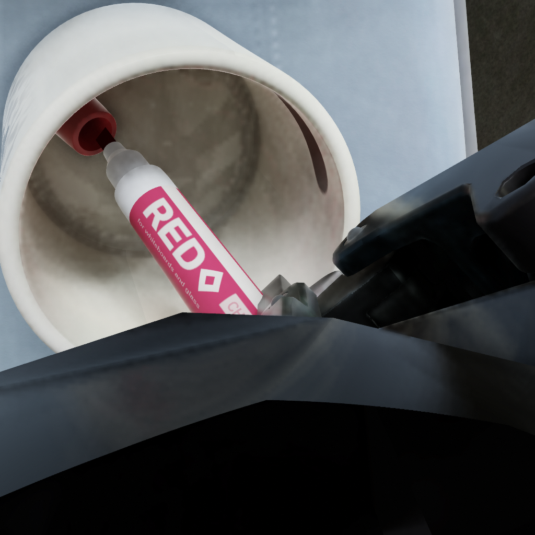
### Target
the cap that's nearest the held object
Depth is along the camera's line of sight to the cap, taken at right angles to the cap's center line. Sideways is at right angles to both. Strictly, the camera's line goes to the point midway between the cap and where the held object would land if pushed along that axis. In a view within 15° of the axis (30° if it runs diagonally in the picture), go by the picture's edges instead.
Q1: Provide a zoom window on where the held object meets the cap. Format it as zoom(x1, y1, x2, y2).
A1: zoom(20, 50, 200, 230)
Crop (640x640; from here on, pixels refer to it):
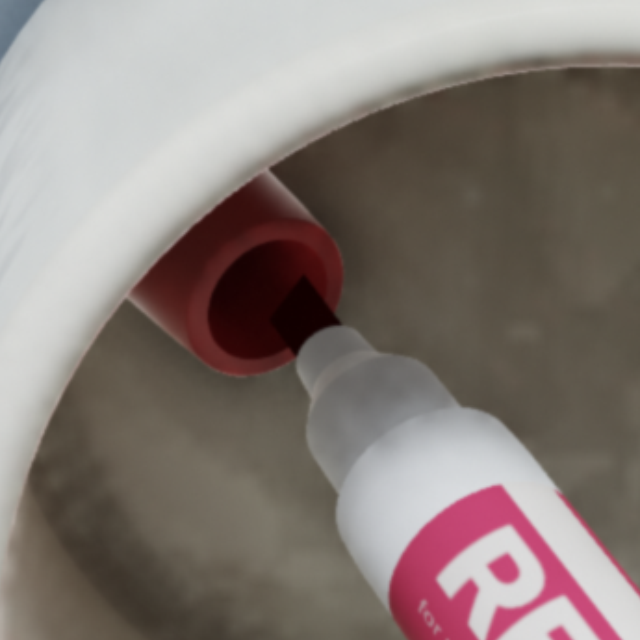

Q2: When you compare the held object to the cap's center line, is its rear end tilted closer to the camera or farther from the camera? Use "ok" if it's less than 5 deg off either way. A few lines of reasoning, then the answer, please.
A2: If it were straight, the held object would be seen about 45° from end-on
It's seen about 44° from end-on
Its rear end leans 45 - 44 = 1° closer to the camera, so its leading end points farther from the camera
Answer: ok

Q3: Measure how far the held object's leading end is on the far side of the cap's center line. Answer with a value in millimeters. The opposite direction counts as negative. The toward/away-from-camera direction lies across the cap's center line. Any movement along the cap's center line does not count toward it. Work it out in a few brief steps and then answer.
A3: Leading end at [296, 298], cap at [268, 300]
Gap along the axis ≈ 13.3 mm
Pushed straight in, it lands at [212, 220]
Its miss has a component of 96.2 px closer to the camera
Scale that way ≈ 8.66 px/mm
Offset = 96.2 / 8.66 = 11.1 mm
Answer: -11.1

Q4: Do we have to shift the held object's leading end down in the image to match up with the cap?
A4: Yes

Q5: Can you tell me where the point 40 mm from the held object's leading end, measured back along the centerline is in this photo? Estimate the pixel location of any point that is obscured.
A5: [527, 609]

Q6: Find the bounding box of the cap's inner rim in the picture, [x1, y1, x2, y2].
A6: [208, 239, 327, 359]

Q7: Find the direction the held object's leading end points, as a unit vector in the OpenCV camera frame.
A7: [-0.56, -0.68, 0.47]

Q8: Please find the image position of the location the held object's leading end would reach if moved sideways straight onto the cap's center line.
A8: [350, 377]
